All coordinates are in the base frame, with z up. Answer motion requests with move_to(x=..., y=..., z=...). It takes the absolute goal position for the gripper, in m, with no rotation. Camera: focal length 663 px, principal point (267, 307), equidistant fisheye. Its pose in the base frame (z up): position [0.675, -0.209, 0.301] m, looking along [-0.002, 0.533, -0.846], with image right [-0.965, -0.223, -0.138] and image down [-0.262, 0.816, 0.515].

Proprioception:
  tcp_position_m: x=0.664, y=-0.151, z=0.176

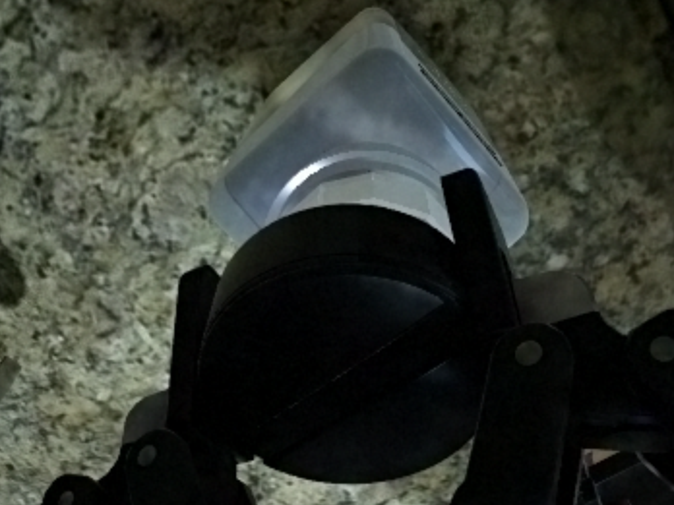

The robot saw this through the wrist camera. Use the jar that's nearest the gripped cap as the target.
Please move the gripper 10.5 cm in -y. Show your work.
Now at x=0.664, y=-0.151, z=0.176
Move by x=0.000, y=-0.105, z=0.000
x: 0.664 + 0.000 = 0.664
y: -0.151 - 0.105 = -0.256
z: 0.176 + 0.000 = 0.176
So: move_to(x=0.664, y=-0.256, z=0.176)

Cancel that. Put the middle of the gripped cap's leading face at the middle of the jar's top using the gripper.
move_to(x=0.659, y=-0.148, z=0.159)
